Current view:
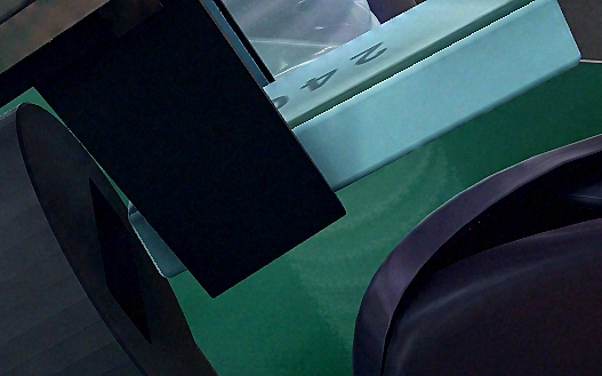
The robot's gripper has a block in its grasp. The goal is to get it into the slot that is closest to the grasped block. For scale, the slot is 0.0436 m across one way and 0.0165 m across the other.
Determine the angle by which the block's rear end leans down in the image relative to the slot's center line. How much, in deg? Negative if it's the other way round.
1.7
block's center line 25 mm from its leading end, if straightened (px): [250, 156]
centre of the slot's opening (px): [118, 256]
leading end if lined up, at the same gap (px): [152, 238]
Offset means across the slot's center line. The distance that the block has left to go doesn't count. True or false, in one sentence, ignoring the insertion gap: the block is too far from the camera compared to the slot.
True, it is too far from the camera.
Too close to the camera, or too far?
Too far.
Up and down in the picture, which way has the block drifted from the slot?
Up
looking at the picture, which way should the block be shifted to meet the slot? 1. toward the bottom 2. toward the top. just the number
1
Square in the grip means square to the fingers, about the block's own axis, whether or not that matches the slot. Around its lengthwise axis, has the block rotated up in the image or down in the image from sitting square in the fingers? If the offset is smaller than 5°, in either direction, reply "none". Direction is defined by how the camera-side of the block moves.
up
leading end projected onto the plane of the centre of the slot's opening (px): [112, 235]
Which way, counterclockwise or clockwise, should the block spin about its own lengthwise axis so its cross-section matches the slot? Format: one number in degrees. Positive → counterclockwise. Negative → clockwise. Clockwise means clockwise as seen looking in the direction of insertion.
15.7
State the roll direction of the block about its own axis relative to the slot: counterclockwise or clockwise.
clockwise
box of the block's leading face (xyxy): [123, 158, 164, 284]
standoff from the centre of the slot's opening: 8 mm
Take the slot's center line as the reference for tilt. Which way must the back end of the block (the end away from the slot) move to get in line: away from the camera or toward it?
Toward it
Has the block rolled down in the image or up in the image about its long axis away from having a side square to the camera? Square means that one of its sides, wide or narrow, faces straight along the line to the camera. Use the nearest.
down
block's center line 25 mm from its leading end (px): [252, 159]
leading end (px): [144, 216]
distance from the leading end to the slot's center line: 6 mm
